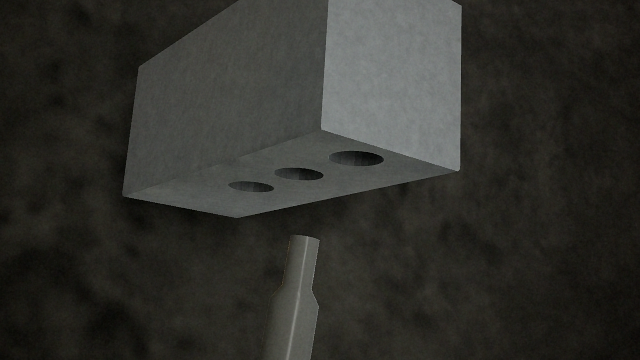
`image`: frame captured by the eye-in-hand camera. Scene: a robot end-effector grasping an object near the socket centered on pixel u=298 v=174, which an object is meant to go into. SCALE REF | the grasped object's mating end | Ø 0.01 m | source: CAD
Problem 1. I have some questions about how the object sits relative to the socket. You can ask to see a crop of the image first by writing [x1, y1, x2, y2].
[170, 40, 490, 360]
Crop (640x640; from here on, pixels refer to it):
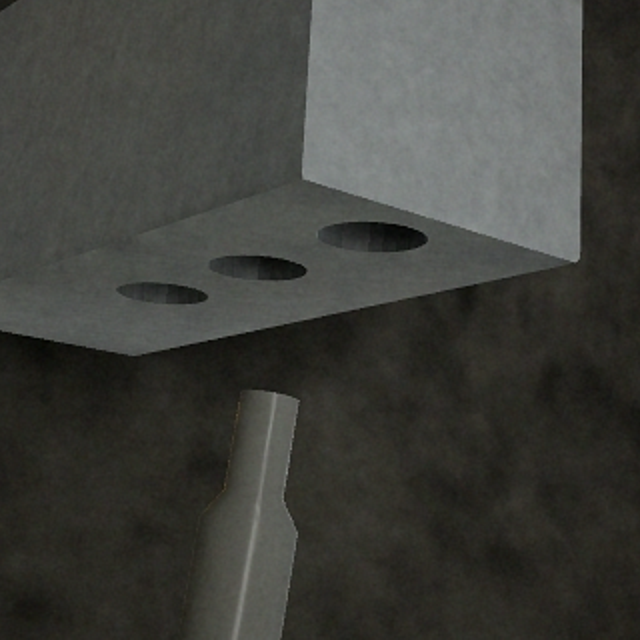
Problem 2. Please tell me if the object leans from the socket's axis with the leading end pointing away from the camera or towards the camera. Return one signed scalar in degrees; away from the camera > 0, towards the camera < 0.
-2
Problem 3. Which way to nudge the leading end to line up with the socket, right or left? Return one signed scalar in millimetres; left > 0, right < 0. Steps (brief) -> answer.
Leading end at (269, 395), socket at (257, 268)
Gap along the axis ≈ 15.3 mm
Pushed straight in, it lands at (279, 251)
Its miss has a component of 20.8 px right
Scale that way ≈ 9.31 px/mm
Offset = 20.8 / 9.31 = 2.2 mm
=> 2.2
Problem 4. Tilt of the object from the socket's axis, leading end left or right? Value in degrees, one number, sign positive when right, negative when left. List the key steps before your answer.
Leading end at (269, 395)
20 mm back along its center line: (236, 594)
If it were straight, that would be at (257, 596)
The difference has a component of 20.9 px left
At about 10.13 px/mm, that's 20.9 / 10.13 = 2.1 mm
Its back end leans asin(2.1 / 20) = 6° that way, so its leading end points right
=> 6
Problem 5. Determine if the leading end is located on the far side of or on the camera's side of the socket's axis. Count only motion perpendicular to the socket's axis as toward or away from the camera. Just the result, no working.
Camera's side
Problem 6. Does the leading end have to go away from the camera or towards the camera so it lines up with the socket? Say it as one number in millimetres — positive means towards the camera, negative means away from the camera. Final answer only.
-7.7
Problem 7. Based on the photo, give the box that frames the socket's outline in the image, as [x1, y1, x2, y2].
[206, 255, 307, 281]
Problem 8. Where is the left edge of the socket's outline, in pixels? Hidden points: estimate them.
(206, 265)
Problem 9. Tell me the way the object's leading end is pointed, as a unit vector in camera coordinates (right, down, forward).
[0.16, -0.96, 0.22]
